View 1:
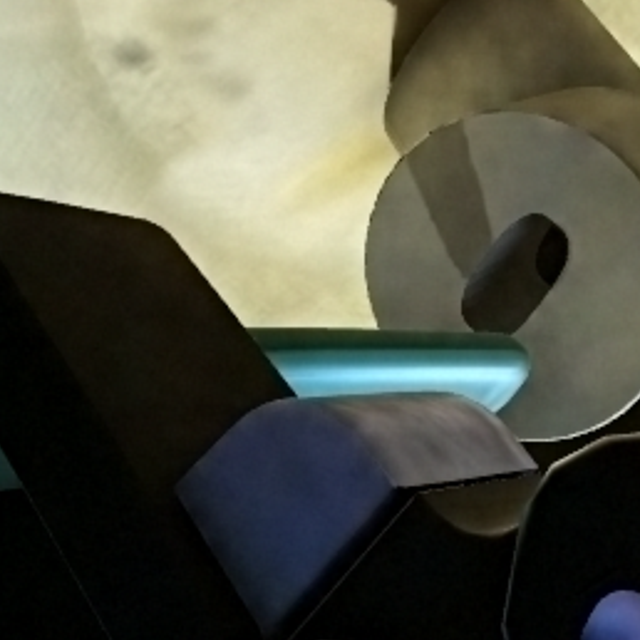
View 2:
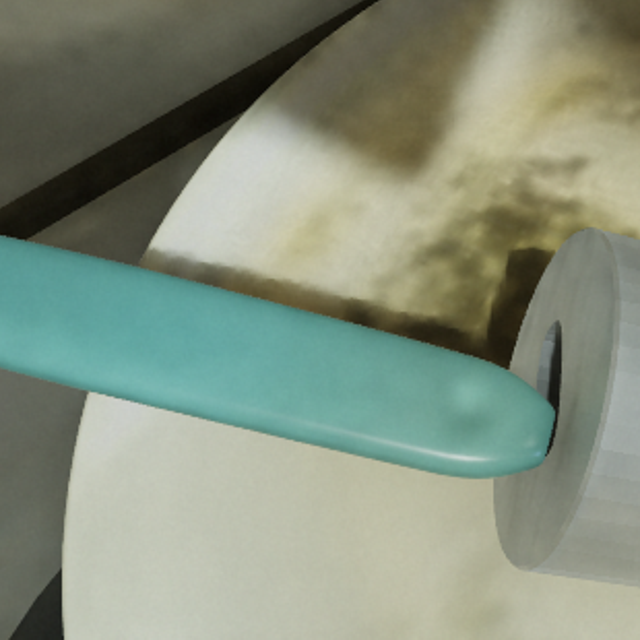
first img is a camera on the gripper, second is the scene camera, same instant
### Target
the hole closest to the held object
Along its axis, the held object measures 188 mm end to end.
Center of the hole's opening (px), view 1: [513, 277]
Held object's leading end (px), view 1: [509, 380]
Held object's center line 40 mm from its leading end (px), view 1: [354, 390]
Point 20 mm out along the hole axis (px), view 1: [453, 313]
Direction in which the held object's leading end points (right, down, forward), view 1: [0.44, 0.14, 0.89]
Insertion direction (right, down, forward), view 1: [0.39, -0.12, 0.91]
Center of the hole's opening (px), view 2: [547, 389]
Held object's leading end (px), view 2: [550, 437]
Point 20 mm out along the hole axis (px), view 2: [405, 359]
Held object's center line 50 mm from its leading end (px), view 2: [150, 336]
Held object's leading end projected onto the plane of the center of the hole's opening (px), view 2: [567, 440]
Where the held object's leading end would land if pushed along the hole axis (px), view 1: [515, 375]
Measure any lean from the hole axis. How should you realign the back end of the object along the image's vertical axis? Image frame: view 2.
Tilt it down
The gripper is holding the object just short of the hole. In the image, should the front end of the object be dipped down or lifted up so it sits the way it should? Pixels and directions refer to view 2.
up
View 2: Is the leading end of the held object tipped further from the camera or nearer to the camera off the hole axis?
Nearer
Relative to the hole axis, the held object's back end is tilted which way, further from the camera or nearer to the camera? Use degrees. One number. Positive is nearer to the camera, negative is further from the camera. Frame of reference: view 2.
-15
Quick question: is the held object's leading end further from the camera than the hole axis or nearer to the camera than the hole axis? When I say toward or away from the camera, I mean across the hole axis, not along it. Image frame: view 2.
Nearer
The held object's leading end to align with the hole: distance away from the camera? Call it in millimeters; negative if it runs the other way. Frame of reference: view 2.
+12.4
